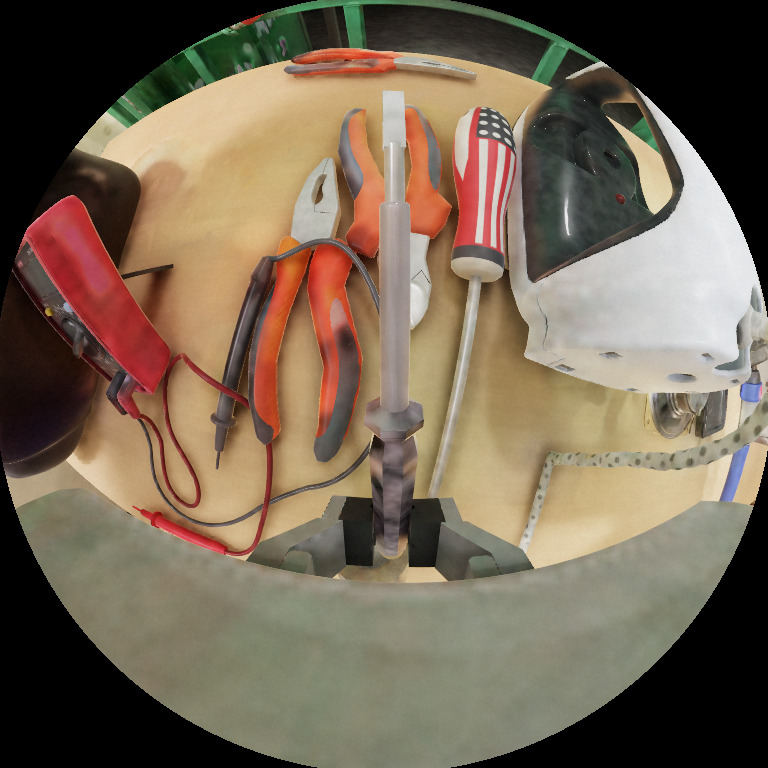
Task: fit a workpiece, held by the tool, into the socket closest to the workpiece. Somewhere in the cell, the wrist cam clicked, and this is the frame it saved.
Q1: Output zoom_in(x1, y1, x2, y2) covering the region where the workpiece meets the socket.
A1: zoom_in(310, 450, 470, 610)
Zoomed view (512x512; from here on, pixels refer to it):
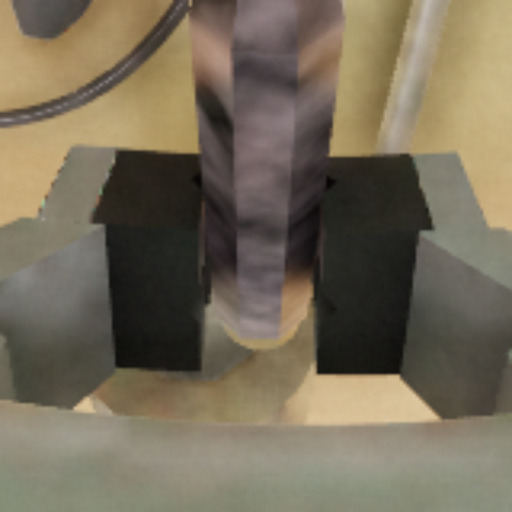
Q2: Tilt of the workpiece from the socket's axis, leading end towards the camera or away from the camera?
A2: away
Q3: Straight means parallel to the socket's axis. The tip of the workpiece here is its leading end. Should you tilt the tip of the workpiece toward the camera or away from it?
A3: toward
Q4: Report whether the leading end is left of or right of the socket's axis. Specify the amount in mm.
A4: right, 8.6 mm
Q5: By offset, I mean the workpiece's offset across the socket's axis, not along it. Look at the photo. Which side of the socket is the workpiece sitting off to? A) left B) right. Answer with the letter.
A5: B
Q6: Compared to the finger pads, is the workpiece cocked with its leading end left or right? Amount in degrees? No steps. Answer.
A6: 0 deg
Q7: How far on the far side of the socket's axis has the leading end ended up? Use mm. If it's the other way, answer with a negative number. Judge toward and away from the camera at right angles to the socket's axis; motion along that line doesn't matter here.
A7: -1.4
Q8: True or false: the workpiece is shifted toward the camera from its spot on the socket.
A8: True
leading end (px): [260, 317]
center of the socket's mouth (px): [194, 326]
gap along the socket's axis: 4.6 mm
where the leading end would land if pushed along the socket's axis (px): [260, 331]
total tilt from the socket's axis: 4 deg
